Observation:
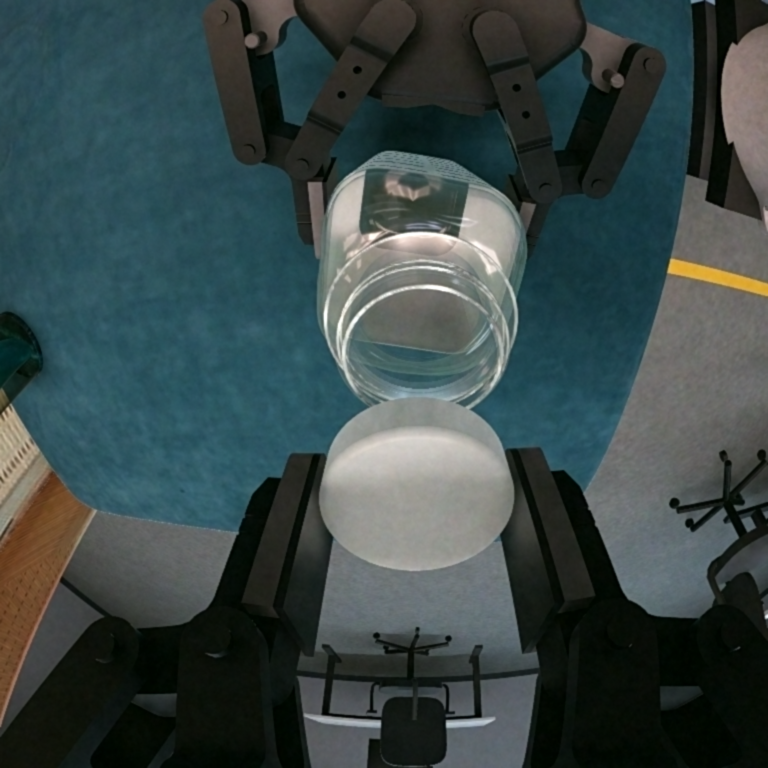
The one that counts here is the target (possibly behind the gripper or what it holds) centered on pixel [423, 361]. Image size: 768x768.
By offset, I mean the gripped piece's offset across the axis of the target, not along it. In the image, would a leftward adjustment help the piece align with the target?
No

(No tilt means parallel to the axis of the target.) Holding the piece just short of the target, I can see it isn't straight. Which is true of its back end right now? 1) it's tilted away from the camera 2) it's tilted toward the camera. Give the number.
2

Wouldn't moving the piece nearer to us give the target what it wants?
Yes
